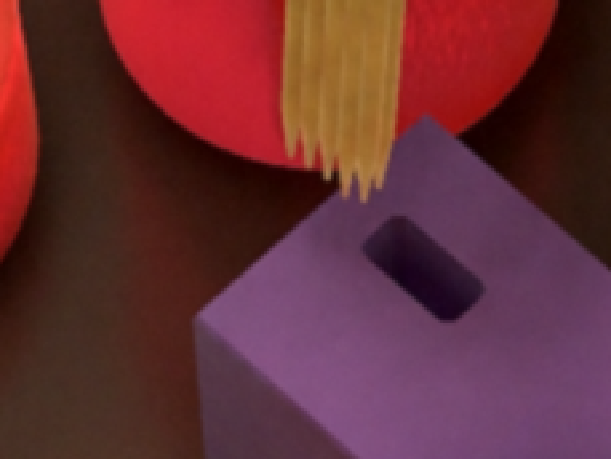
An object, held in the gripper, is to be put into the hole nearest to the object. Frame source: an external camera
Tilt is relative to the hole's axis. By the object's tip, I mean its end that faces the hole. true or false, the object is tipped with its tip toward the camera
true
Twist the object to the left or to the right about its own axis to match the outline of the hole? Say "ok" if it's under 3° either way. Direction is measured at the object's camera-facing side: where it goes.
Left
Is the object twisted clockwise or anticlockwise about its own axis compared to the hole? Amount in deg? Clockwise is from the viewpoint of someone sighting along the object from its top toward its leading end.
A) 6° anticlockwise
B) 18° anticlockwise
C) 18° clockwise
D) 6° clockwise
A
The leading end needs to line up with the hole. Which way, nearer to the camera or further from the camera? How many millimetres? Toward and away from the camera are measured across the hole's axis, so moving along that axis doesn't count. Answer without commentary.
4.0 mm nearer
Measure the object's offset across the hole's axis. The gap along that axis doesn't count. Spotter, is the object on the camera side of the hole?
No
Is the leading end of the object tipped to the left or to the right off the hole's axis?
Left
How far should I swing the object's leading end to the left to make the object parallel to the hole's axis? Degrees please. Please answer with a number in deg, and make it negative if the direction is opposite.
-3
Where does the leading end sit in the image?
(333, 176)
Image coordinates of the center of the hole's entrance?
(423, 268)
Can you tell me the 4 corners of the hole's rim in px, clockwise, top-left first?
(355, 248), (399, 209), (491, 289), (447, 328)
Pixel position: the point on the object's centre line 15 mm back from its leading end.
(339, 80)
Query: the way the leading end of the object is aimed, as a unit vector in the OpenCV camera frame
[0.01, 0.46, 0.89]
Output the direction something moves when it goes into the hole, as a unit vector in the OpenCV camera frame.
[0.06, 0.41, 0.91]
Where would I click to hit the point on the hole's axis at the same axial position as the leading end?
(423, 214)
